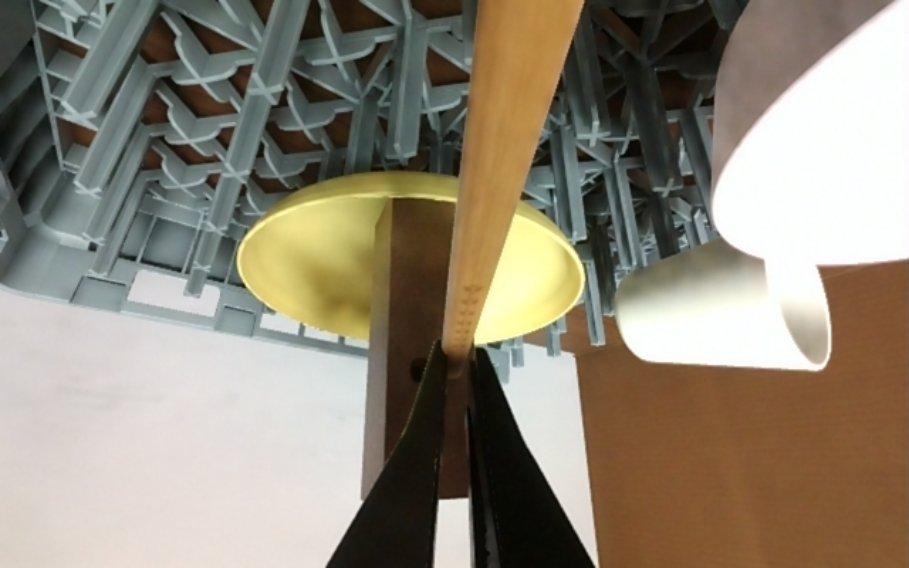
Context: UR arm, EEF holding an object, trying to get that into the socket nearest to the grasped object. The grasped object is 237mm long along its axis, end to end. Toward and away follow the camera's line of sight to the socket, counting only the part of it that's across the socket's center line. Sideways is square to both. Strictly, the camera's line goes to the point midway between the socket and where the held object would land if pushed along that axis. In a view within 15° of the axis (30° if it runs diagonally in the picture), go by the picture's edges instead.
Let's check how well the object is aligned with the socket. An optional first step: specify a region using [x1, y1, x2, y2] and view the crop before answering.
[370, 320, 520, 470]
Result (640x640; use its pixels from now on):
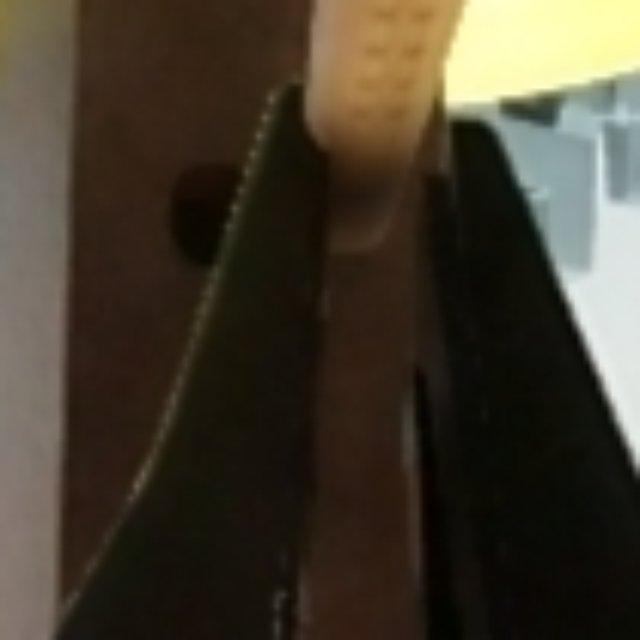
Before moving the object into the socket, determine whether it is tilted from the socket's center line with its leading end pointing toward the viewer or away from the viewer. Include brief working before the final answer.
Leading end at [342, 210]
30 mm back along its center line: [367, 100]
If it were straight, that would be at [531, 105]
The difference has a component of 121.7 px toward the viewer
At about 13.59 px/mm, that's 121.7 / 13.59 = 9.0 mm
Its tail end leans asin(9.0 / 30) = 17° that way, so its leading end points away from the viewer
Final answer: away
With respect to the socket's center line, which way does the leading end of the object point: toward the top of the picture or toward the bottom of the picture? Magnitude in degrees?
down, 11 degrees
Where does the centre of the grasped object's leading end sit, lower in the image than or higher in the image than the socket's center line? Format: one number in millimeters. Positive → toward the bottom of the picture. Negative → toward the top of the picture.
4.8
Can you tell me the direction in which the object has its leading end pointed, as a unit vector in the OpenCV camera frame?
[-0.06, 0.42, 0.91]
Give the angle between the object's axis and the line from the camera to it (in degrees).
13 degrees
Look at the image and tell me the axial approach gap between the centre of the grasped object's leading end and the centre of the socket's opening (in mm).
17.6 mm
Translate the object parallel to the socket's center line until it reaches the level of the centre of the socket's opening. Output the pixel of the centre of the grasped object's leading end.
[261, 256]
